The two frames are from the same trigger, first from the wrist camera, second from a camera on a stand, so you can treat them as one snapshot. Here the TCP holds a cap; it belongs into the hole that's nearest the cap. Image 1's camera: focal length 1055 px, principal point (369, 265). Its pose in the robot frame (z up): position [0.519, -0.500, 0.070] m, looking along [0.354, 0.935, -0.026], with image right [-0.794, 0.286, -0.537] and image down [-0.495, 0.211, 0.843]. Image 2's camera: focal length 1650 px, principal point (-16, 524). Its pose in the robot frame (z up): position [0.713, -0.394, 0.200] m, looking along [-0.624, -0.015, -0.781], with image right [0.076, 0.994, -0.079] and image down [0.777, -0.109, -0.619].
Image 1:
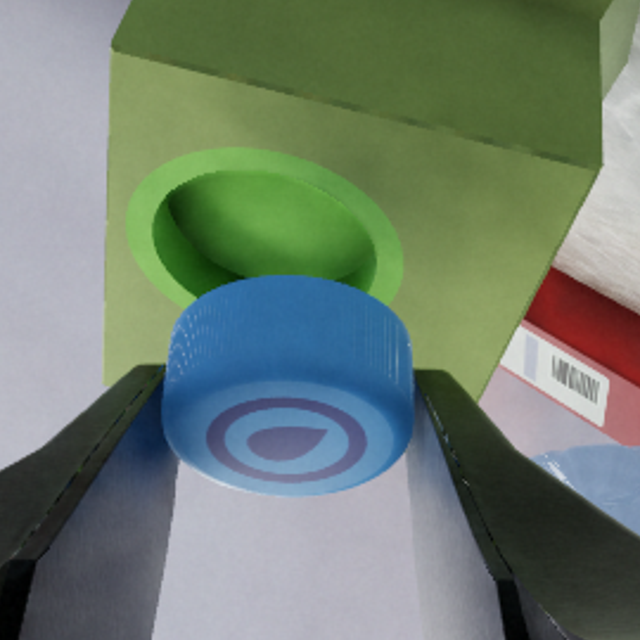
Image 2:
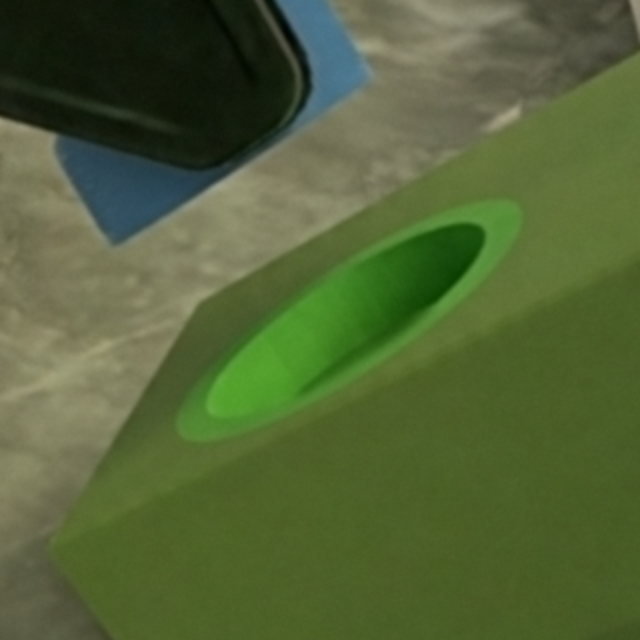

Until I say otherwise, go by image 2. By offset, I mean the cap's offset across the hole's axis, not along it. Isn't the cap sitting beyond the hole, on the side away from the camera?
Yes
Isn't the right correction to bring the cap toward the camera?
Yes
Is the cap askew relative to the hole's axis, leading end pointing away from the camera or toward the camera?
Toward
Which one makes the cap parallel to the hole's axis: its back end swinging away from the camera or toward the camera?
Toward
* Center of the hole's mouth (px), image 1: (264, 253)
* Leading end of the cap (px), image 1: (291, 353)
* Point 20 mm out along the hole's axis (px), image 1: (235, 359)
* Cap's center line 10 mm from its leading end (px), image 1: (288, 415)
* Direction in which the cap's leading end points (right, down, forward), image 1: [0.00, -0.75, 0.66]
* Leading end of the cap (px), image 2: (239, 164)
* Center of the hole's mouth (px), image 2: (341, 318)
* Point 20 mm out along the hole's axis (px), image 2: (238, 164)
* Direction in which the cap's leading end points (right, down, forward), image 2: [0.55, 0.83, 0.12]
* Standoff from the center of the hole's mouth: 19 mm
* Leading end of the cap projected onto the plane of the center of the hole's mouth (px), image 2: (332, 303)
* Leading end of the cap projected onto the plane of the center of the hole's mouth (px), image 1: (314, 253)
